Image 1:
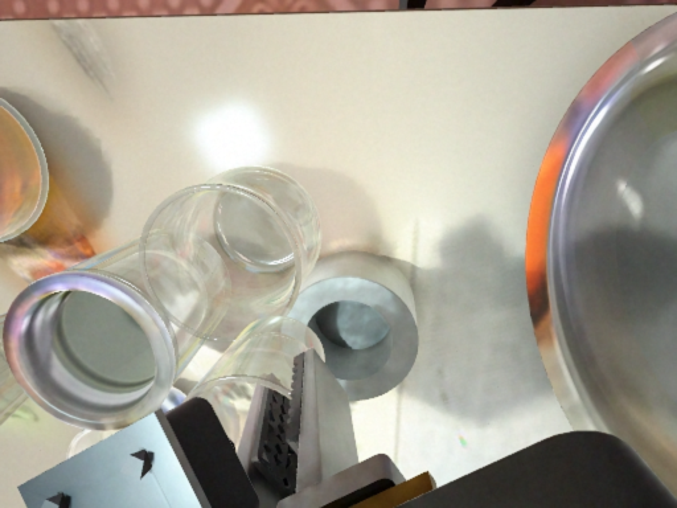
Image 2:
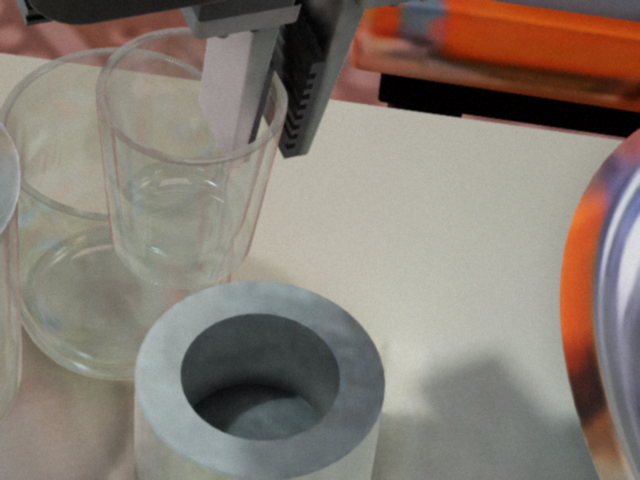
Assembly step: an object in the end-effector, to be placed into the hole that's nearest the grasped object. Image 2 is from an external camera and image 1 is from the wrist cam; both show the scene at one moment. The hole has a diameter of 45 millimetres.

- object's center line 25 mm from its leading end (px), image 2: [185, 175]
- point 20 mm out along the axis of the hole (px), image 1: [344, 361]

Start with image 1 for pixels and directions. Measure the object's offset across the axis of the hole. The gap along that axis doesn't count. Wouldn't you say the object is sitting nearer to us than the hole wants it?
Yes

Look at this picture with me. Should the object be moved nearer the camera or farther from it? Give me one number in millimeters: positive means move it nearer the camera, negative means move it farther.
-5 mm
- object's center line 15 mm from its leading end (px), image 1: [273, 373]
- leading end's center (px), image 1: [280, 354]
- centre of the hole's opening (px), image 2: [260, 375]

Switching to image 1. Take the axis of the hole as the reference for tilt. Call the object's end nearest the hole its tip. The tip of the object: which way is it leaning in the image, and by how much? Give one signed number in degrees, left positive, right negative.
2°

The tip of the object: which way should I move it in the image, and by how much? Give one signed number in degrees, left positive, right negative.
-2°
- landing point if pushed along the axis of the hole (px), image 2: [178, 327]
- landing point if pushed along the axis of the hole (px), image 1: [297, 316]
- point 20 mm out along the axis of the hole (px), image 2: [264, 331]
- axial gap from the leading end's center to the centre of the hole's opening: 39 mm
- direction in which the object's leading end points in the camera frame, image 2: [-0.10, 0.65, 0.75]

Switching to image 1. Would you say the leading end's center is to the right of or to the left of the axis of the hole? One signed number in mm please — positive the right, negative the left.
-28
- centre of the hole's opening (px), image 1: [348, 341]
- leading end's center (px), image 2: [181, 237]

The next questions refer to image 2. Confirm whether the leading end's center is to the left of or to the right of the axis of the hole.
left

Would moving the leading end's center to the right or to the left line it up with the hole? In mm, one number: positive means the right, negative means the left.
+24

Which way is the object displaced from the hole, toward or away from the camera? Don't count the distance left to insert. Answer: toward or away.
away
